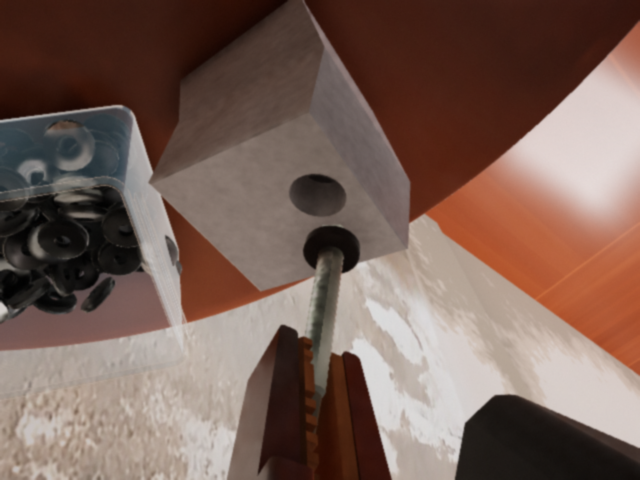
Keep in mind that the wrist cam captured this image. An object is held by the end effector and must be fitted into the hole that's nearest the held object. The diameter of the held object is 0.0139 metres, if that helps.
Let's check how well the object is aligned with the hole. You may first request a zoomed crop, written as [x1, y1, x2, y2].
[170, 100, 520, 450]
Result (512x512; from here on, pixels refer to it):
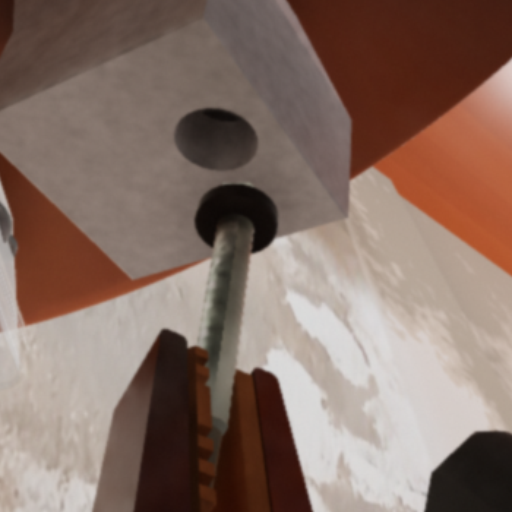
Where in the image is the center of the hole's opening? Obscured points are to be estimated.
[215, 140]
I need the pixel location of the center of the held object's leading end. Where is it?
[239, 199]
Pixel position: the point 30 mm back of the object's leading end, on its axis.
[219, 337]
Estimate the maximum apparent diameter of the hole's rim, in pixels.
85 px
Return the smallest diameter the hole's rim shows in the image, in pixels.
61 px
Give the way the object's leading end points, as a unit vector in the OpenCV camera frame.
[0.12, -0.67, 0.73]
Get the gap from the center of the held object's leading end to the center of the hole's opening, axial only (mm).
11 mm
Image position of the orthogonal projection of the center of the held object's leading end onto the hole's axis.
[207, 186]
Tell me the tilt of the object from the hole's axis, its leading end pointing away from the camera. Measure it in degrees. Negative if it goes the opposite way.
5.7
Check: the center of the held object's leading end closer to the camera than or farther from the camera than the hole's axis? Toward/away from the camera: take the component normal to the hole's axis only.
farther
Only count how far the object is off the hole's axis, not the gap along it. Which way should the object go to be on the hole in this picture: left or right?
left
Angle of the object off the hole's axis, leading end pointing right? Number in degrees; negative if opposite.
0.0
